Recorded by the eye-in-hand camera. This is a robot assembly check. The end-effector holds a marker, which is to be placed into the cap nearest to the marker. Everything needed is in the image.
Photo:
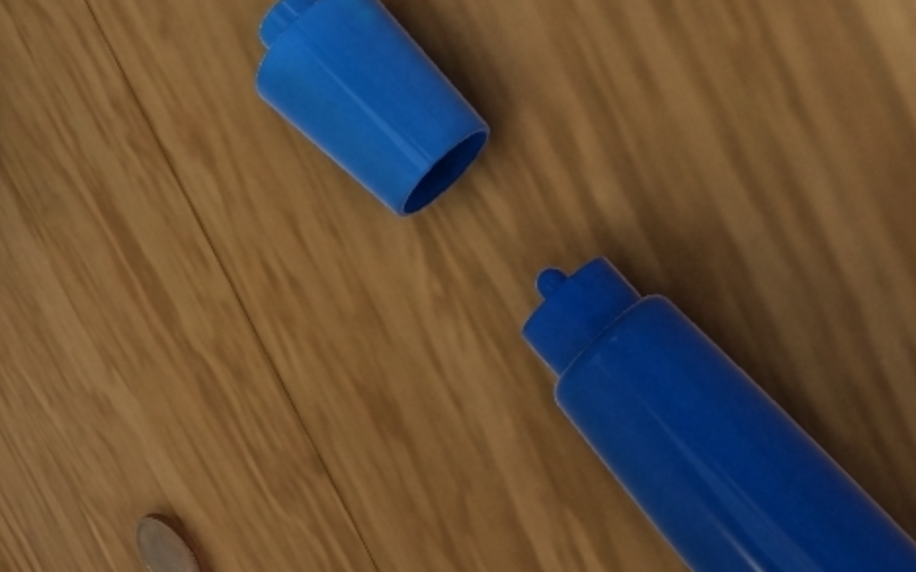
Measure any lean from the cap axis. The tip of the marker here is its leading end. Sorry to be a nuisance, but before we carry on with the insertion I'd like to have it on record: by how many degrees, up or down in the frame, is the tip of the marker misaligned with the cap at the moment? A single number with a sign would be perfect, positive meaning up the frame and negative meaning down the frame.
+3°
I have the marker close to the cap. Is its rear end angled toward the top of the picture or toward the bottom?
Bottom
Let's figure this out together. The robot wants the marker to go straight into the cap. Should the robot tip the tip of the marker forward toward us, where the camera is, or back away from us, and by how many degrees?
Forward toward us, 8 degrees.
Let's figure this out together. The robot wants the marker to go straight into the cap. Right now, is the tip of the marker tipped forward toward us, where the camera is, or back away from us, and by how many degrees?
Back away from us, 8 degrees.
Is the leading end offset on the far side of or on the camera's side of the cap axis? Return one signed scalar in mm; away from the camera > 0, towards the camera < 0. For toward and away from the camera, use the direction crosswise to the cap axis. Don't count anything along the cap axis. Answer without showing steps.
0
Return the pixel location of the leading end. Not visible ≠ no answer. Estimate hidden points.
[541, 271]
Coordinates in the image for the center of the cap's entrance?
[445, 172]
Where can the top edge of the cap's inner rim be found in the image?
[486, 132]
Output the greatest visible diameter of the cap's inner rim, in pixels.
115 px
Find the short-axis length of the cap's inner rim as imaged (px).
26 px
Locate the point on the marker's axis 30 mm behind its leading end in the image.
[741, 490]
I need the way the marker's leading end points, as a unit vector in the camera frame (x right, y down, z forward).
[-0.66, -0.67, 0.33]
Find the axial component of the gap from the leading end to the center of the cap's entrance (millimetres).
16 mm
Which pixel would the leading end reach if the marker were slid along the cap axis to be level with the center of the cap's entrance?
[443, 174]
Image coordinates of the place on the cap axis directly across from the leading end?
[543, 269]
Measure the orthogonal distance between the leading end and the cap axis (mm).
0 mm
